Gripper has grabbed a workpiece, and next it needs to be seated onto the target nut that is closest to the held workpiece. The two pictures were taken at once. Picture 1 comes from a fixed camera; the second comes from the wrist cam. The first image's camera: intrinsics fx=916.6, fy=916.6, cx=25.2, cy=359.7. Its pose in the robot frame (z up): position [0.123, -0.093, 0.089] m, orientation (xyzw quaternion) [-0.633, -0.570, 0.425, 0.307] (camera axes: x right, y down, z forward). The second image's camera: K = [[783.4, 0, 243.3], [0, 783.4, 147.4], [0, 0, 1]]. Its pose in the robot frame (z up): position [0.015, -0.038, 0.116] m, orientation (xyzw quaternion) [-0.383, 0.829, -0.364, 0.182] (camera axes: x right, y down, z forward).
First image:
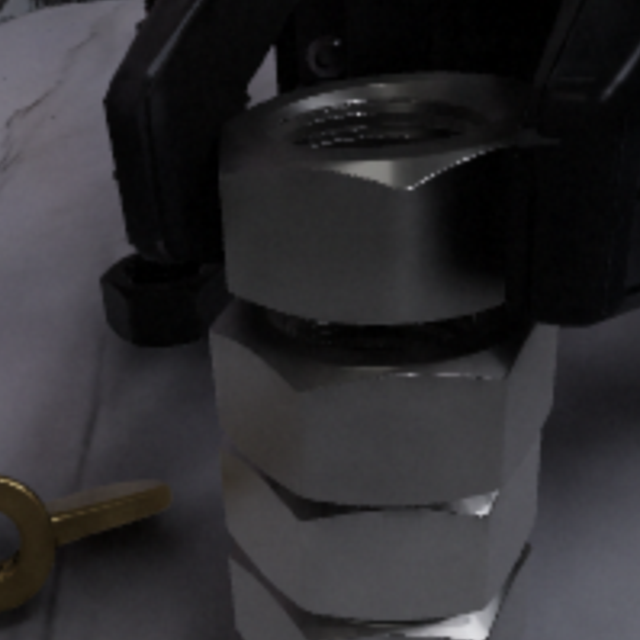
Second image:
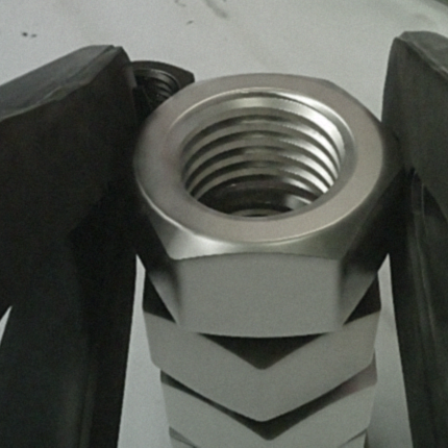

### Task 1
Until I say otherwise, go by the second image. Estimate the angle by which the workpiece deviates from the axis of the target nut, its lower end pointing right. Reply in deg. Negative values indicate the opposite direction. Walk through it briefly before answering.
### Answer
Lower end at x=262, y=239
10 mm back along its center line: x=259, y=165
If it were straight, that would be at x=261, y=165
The difference has a component of 2.3 px left
At about 11.12 px/mm, that's 2.3 / 11.12 = 0.2 mm
Its top leans asin(0.2 / 10) = 1° that way, so its lower end points right
Answer: +1

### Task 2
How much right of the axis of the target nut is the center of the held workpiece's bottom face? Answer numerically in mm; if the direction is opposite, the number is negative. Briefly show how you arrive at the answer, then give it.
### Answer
Lower end at x=262, y=239, target nut at x=259, y=244
Gap along the axis ≈ 2.7 mm
Pushed straight on, it lands at x=262, y=256
Its miss has a component of 3.1 px right
Scale that way ≈ 9.85 px/mm
Offset = 3.1 / 9.85 = 0.3 mm
Answer: +0.3

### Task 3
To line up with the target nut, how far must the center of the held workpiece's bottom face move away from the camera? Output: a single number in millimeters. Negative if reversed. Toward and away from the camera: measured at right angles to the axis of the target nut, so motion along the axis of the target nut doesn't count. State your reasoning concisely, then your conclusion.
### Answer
The second image: lower end at x=262, y=239, target nut at x=259, y=244
The first image: lower end at x=380, y=261, target nut at x=376, y=300
Let g be the gap along the axis, d the offset away from the second image's camera, and s the offset to the right in the second image
s ≈ 0.3 mm
In the second image it looks 0.6 mm out along the axis: 0.65 g + 0.76 d = 0.6
In the first image it looks 3.1 mm out along the axis: 0.9 g - 0.4 d + 0.17 s = 3.1
Solving: g = 2.7 mm, d = -1.5 mm
Answer: +1.5

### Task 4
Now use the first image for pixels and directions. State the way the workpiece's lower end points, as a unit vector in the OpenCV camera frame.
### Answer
[0.17, 0.87, 0.46]

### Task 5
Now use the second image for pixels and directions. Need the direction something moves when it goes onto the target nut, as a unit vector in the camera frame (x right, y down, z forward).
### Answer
[0.02, 0.74, 0.67]

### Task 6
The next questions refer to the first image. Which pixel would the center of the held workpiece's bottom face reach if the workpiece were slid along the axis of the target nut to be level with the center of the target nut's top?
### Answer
x=380, y=292

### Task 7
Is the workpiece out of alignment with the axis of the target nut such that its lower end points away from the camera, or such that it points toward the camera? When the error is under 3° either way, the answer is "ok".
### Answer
ok
